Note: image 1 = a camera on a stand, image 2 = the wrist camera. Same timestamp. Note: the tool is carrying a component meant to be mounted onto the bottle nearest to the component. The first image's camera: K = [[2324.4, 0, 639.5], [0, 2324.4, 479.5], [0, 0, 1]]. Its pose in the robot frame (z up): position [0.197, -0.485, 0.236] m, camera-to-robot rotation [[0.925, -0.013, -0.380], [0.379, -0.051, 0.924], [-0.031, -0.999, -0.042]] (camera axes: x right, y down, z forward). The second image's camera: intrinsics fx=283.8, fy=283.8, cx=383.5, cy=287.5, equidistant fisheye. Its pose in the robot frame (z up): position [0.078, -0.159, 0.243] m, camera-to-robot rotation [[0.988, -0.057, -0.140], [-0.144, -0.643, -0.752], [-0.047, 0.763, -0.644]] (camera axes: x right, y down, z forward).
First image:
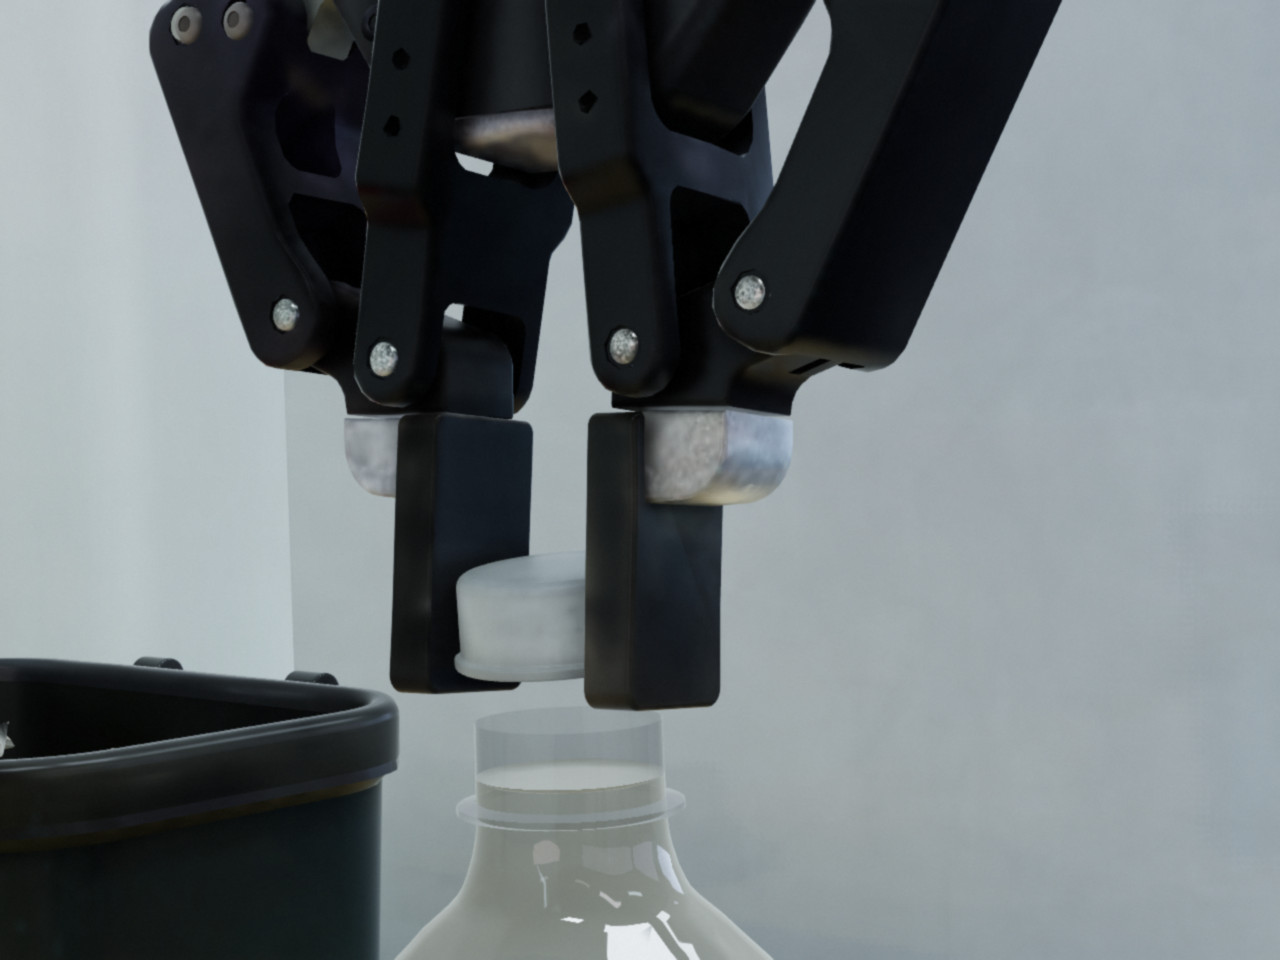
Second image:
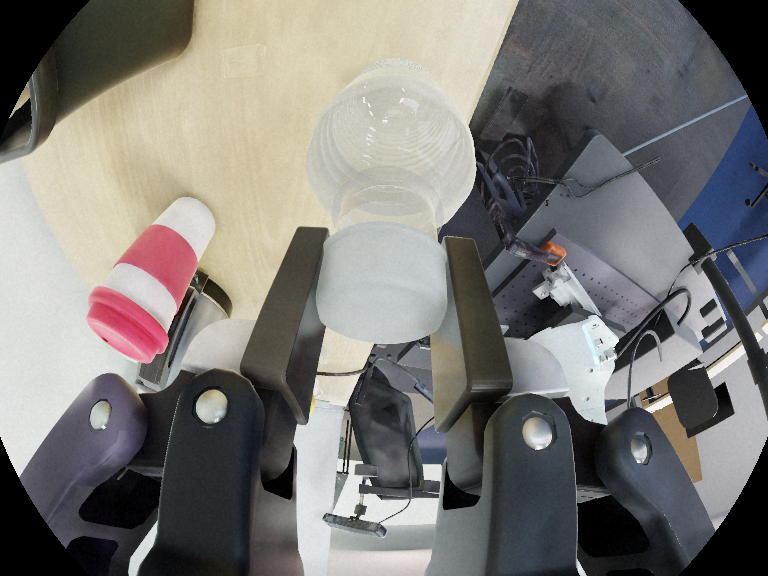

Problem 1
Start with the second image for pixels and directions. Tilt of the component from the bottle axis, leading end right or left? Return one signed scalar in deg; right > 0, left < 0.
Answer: 0
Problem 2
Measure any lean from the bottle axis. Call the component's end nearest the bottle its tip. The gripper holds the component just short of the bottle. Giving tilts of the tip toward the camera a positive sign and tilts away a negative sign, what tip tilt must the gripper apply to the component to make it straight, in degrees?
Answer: -6°
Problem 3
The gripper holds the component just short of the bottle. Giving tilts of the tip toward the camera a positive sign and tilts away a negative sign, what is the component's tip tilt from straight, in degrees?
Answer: +6°
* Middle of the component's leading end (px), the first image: (564, 657)
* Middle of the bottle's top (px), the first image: (570, 773)
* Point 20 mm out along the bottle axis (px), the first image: (565, 624)
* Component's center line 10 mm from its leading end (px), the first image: (558, 583)
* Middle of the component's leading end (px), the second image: (383, 269)
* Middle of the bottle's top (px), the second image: (386, 226)
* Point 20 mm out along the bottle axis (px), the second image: (383, 284)
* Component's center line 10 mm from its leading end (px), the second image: (380, 308)
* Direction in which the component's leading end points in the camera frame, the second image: [0.05, -0.82, 0.56]
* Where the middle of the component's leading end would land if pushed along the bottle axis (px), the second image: (386, 226)
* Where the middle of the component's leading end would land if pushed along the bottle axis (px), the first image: (568, 773)
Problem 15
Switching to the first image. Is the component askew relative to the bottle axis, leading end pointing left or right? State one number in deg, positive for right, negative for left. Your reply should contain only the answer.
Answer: 3
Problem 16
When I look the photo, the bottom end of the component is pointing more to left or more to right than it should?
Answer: right
